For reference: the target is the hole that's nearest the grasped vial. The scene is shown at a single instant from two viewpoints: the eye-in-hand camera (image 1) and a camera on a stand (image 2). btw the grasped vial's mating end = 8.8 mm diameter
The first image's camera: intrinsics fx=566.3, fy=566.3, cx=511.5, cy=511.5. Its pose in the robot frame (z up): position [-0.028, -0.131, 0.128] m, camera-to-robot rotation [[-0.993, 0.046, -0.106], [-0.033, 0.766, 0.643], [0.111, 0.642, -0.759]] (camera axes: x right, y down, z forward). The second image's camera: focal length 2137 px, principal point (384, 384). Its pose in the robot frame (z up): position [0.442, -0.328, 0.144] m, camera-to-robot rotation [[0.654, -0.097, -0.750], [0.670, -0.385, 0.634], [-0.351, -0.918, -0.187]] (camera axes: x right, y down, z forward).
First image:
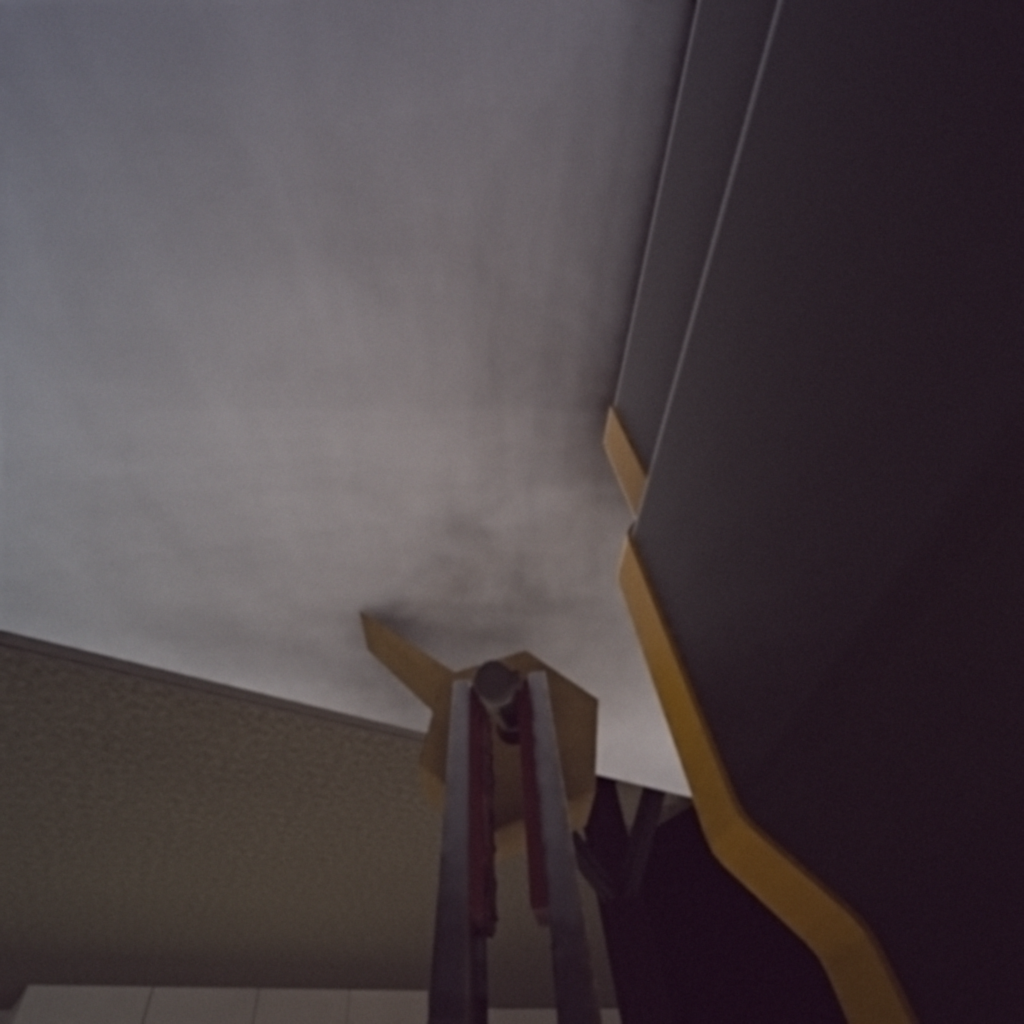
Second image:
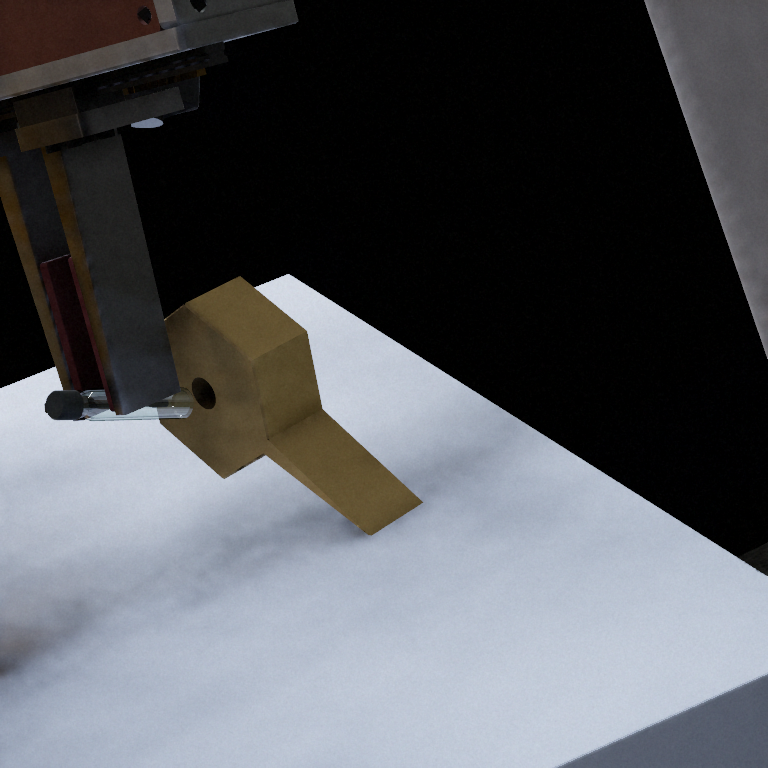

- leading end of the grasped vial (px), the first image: (511, 714)
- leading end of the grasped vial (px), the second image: (184, 402)
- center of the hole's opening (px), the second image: (203, 393)
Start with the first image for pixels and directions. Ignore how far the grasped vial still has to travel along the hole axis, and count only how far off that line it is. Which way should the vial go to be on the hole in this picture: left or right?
right
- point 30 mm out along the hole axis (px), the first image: (517, 664)
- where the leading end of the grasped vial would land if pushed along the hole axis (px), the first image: (510, 729)
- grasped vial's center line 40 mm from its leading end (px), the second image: (75, 405)
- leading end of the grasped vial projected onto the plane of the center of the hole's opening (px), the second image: (204, 391)
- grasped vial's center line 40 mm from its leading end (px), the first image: (496, 686)
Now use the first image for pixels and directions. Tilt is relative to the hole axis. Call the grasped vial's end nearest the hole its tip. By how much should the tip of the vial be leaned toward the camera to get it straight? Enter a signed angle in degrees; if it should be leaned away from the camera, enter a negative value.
23°
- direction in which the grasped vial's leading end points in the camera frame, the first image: [0.08, 0.46, 0.88]
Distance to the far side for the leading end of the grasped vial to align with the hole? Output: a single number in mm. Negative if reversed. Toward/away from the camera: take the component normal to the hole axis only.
1
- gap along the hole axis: 8 mm
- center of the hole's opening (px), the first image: (513, 728)
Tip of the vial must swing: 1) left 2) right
1
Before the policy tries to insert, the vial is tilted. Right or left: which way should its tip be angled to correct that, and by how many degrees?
Left, 5 degrees
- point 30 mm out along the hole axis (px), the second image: (124, 436)
